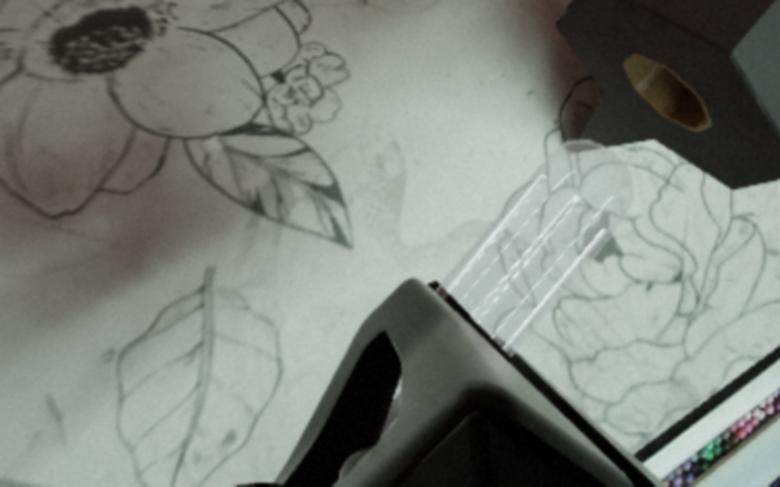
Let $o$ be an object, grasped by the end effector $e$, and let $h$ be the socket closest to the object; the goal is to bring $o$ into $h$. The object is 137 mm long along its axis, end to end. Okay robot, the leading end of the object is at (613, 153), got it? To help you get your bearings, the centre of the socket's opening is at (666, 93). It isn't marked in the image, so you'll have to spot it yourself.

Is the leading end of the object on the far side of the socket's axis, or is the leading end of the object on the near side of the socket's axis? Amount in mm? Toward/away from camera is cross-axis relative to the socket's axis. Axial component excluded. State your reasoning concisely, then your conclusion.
Leading end at (613, 153), socket at (666, 93)
Gap along the axis ≈ 18.5 mm
Pushed straight in, it lands at (674, 84)
Its miss has a component of 12.3 px to the near side
Scale that way ≈ 1.95 px/mm
Offset = 12.3 / 1.95 = 6.3 mm
Final answer: Near side, 6.3 mm
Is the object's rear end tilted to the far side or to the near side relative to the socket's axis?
Far side
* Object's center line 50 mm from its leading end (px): (436, 363)
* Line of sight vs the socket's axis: 68 deg
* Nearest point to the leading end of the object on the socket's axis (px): (607, 160)
